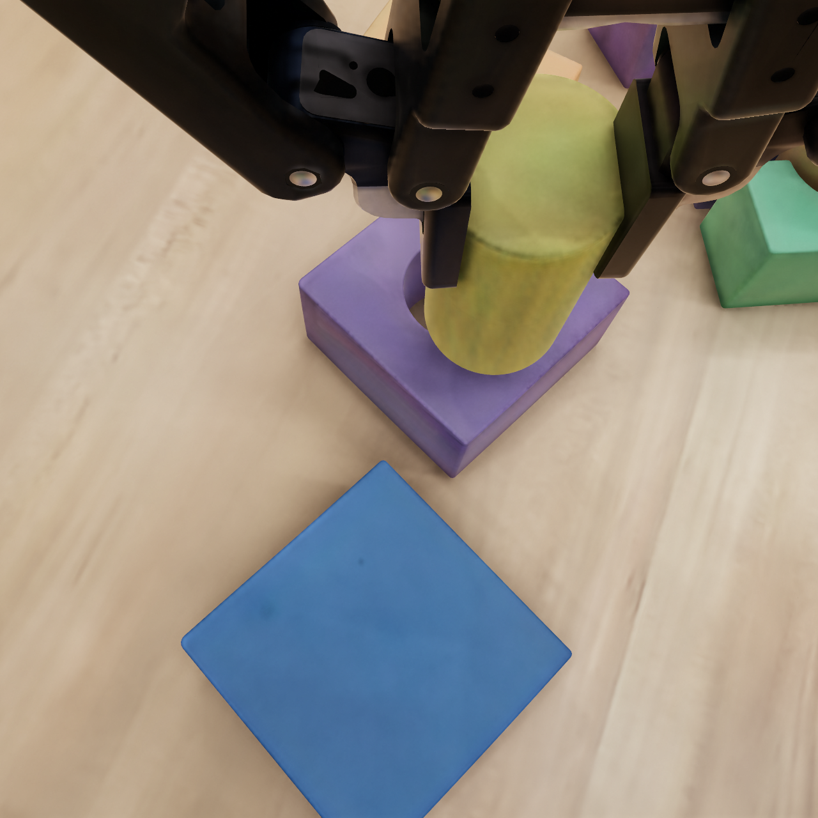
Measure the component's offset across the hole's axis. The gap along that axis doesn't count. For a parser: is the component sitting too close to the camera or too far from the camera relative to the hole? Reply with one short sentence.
It is too close to the camera.
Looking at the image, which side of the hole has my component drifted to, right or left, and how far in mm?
Right, 10 mm
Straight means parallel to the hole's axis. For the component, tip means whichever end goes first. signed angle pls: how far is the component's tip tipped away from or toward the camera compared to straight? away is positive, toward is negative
+8°
